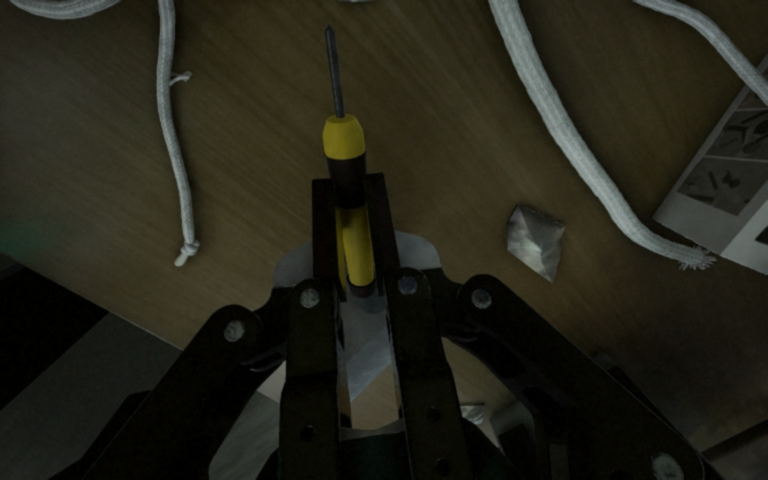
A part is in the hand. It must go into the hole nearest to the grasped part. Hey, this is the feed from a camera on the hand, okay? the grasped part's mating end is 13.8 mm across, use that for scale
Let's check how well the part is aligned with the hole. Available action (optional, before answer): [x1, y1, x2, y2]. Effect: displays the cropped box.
[290, 200, 440, 350]
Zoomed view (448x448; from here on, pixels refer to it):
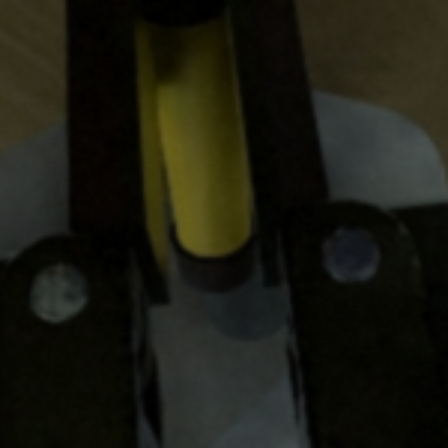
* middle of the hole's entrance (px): (251, 297)
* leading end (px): (219, 270)
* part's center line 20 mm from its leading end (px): (207, 176)
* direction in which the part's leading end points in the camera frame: [0.05, 0.78, 0.63]
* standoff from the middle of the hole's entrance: 7.2 mm
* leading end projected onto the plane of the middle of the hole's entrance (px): (226, 292)
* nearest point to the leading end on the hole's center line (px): (245, 275)
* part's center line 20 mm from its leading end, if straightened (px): (198, 200)
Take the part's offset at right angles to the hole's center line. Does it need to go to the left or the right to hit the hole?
right
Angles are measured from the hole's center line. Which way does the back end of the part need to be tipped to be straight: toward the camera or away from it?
The back end needs to be tipped toward the camera.
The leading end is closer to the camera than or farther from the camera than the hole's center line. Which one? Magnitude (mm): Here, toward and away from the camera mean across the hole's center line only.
2.2 mm farther
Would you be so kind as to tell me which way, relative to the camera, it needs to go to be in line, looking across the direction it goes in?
Toward the camera
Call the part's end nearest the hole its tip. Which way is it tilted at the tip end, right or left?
left
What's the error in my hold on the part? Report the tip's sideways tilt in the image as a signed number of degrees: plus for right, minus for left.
-6°
